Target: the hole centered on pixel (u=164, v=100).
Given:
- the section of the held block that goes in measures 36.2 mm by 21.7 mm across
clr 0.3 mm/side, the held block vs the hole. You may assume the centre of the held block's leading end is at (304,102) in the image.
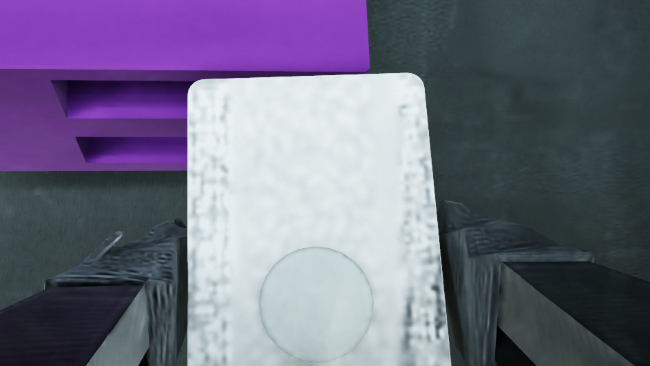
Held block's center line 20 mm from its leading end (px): (309,220)
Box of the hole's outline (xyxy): [50, 80, 273, 118]
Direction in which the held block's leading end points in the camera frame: [-0.03, -0.93, 0.36]
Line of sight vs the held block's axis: 67.7 degrees
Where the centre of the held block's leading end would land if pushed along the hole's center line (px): (303,75)

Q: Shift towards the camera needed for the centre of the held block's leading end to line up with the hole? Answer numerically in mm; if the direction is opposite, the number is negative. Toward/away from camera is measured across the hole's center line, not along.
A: -13.4

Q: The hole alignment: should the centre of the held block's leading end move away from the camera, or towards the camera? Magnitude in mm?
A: 13.4 mm away

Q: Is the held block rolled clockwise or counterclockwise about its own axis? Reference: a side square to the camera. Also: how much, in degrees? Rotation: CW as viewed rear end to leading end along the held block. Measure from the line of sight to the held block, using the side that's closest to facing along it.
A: 1.3 degrees clockwise

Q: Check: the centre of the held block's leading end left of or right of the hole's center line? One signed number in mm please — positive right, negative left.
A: +23.9

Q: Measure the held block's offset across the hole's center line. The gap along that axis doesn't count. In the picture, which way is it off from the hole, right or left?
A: right

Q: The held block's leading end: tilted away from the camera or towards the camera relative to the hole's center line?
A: Away

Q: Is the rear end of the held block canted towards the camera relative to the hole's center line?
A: Yes

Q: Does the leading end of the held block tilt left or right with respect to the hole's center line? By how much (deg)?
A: 0.1 degrees right

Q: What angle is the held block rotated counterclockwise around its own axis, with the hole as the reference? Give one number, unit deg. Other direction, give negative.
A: +6.6

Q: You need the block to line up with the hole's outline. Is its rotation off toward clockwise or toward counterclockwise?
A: It's off toward counterclockwise.

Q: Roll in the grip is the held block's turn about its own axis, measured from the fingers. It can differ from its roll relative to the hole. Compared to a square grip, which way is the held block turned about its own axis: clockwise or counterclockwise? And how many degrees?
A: 1.5 degrees counterclockwise
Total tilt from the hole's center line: 5.2 degrees
